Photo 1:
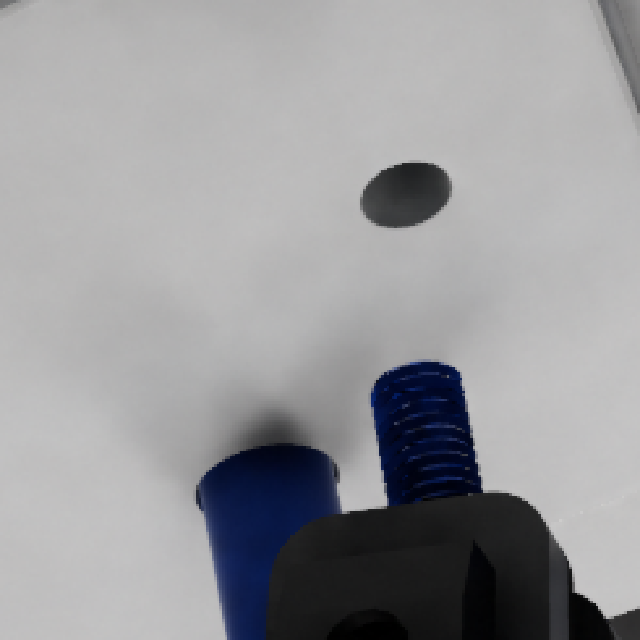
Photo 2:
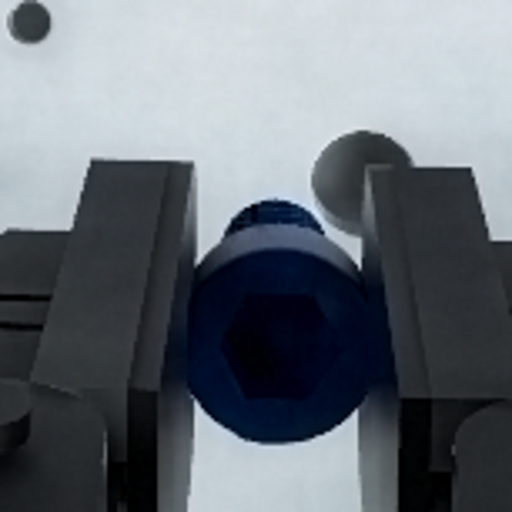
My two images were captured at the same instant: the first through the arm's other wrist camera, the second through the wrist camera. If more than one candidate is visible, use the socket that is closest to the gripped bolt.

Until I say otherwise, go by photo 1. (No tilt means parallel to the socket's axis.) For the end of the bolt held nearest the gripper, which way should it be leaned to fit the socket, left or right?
right

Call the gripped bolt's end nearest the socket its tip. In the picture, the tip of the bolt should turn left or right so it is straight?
left

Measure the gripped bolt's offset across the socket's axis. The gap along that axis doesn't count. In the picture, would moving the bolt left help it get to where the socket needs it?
No

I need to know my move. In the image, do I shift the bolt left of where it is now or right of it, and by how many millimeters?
Right of it, 3.8 mm

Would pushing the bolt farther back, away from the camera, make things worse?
No

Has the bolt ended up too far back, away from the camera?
No
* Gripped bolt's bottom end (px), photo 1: (415, 385)
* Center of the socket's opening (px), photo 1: (406, 196)
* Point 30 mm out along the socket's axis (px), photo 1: (477, 448)
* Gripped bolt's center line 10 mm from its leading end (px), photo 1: (432, 484)
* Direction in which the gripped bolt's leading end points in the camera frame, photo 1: [-0.13, -0.87, 0.48]
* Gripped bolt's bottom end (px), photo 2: (274, 252)
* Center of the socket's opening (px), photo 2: (363, 183)
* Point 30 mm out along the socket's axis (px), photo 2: (380, 228)
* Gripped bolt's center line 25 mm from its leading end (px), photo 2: (278, 335)
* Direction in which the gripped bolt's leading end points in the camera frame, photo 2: [0.04, -0.07, 1.00]
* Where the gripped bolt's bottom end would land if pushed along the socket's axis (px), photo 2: (273, 209)
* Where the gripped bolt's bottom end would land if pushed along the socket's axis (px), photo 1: (355, 158)

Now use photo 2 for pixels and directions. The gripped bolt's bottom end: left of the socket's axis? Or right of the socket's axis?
Left

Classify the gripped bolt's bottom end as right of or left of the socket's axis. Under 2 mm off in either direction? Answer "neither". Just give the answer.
Left
